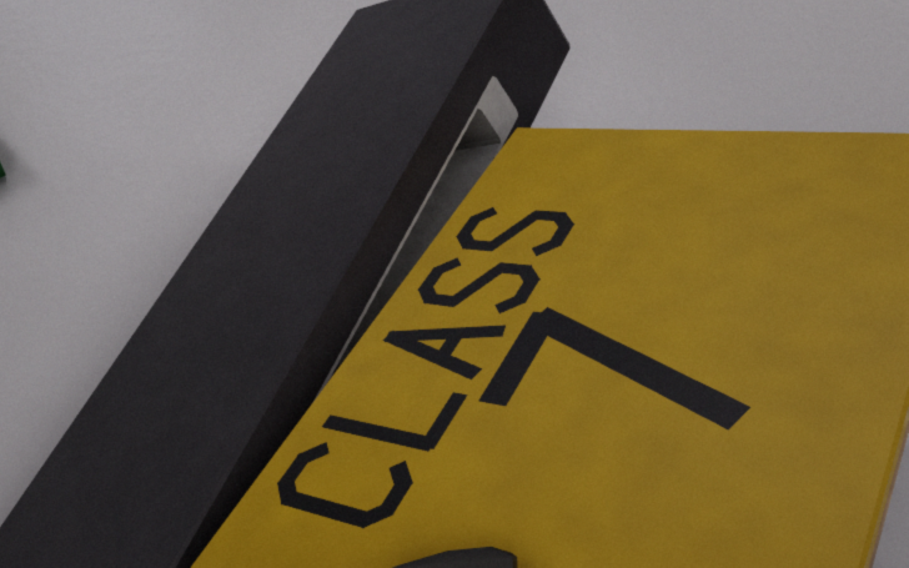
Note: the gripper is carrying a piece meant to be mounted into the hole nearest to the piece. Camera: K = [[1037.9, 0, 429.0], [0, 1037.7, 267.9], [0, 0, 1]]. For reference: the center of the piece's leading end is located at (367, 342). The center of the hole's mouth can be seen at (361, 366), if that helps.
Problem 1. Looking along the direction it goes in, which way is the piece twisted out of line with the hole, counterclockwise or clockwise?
It's twisted 9° clockwise out of line.
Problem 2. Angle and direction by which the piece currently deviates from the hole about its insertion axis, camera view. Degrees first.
9° clockwise
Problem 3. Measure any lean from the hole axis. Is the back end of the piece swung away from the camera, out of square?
Yes
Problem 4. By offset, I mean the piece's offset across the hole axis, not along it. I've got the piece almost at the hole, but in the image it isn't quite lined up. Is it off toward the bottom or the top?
top
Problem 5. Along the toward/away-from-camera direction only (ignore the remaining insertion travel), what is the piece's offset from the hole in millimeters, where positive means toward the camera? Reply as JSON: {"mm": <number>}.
{"mm": 3.5}
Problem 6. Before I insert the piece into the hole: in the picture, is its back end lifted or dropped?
Dropped
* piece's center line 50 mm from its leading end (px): (905, 430)
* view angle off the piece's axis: 53°
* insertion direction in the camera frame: [-0.76, 0.05, 0.65]
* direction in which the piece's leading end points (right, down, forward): [-0.82, -0.09, 0.56]
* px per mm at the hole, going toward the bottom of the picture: 9.5
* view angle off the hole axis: 46°
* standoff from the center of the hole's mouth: 4.3 mm
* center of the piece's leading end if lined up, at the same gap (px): (391, 367)
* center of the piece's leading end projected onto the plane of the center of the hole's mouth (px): (337, 343)
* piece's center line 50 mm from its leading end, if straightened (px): (888, 338)
